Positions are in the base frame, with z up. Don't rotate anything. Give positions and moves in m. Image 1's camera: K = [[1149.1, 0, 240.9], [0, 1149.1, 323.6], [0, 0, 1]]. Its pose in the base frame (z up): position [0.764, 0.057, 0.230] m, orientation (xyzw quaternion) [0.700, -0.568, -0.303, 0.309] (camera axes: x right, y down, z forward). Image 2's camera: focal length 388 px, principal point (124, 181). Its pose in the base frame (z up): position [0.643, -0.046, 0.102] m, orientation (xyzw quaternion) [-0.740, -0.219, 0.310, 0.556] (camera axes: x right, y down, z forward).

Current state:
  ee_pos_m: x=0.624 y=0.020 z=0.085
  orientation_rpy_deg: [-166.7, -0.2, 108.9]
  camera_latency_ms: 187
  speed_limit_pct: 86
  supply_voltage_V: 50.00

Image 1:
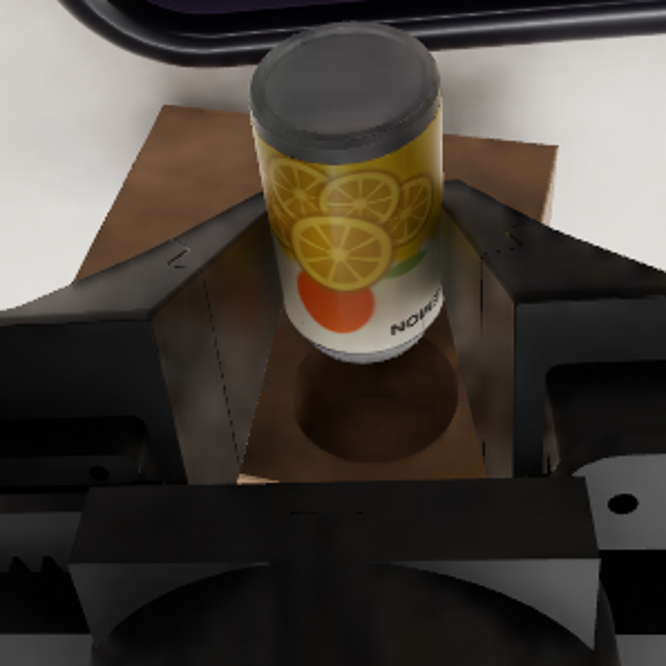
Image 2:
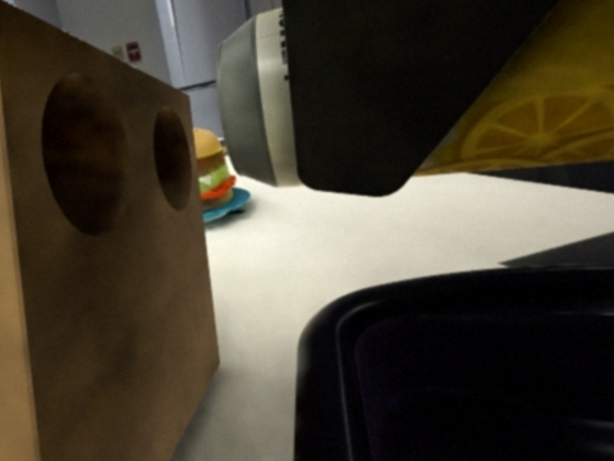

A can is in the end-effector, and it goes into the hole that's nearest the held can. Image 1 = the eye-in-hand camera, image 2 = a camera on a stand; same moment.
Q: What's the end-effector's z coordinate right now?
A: 0.085 m
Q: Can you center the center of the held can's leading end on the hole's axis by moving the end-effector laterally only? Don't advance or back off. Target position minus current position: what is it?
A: x=0.000 y=0.000 z=-0.004
